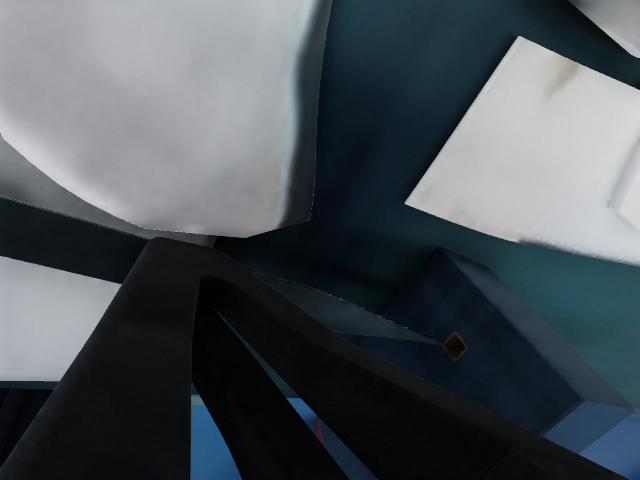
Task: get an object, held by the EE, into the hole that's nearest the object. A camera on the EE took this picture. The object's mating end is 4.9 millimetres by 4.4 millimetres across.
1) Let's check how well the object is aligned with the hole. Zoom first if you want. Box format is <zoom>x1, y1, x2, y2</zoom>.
<zoom>360, 280, 490, 410</zoom>
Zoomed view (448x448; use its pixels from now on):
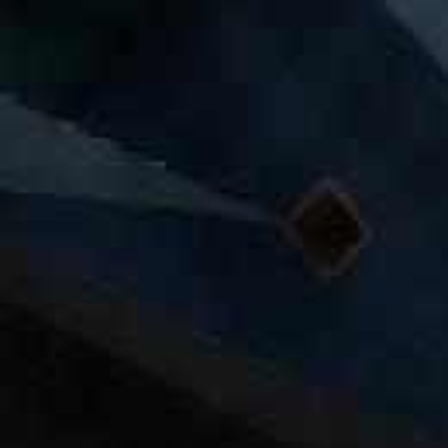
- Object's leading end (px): (268, 212)
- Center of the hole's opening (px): (326, 228)
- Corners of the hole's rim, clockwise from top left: (327, 183), (365, 233), (325, 275), (289, 223)
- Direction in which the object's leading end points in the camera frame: [0.82, 0.31, 0.48]
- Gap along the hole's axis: 2 mm
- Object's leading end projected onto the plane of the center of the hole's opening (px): (284, 216)
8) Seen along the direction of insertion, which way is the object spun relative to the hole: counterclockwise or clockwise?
It's spun counterclockwise.
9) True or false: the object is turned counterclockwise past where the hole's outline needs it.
True
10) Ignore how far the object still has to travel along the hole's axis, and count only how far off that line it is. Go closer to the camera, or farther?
Closer.
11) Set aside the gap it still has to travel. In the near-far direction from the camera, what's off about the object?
It's too far from the camera.
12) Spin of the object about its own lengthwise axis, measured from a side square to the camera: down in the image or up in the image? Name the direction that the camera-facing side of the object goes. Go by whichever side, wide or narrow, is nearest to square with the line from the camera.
Down
